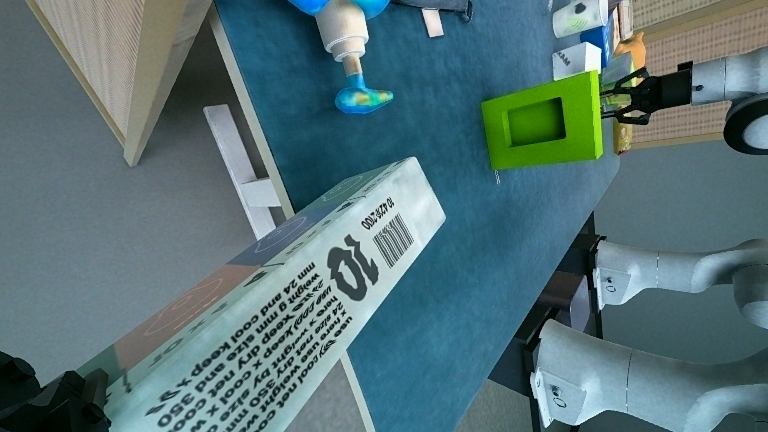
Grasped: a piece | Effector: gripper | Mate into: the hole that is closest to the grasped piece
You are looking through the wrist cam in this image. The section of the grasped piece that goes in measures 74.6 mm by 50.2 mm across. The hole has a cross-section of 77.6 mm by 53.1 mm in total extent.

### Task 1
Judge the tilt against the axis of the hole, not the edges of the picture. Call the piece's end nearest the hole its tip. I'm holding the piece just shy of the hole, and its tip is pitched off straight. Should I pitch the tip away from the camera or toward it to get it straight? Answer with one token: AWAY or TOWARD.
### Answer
TOWARD
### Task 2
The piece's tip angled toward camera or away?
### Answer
away
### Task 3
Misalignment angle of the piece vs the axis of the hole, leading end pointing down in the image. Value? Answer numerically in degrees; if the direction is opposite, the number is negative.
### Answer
-11.8
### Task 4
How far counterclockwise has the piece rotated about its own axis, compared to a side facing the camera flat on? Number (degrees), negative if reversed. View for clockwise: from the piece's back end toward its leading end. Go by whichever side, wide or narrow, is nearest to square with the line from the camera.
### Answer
-22.0
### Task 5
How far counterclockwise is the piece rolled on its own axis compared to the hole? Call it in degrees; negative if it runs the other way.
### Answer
5.9
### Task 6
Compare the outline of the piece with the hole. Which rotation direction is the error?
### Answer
Counterclockwise
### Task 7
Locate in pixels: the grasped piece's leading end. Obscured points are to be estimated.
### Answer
(393, 196)
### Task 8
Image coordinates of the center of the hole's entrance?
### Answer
(531, 124)
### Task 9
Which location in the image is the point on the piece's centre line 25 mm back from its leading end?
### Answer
(374, 214)
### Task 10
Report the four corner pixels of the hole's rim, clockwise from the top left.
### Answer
(501, 111), (562, 96), (566, 139), (506, 148)
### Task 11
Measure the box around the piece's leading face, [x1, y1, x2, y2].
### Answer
[347, 154, 447, 227]
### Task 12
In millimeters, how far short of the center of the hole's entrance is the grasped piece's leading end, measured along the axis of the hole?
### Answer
Unclear at this size: roughly 273 to 320 mm. A closer look would settle it.
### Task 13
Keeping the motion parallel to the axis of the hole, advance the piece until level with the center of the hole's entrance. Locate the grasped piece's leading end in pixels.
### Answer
(533, 126)
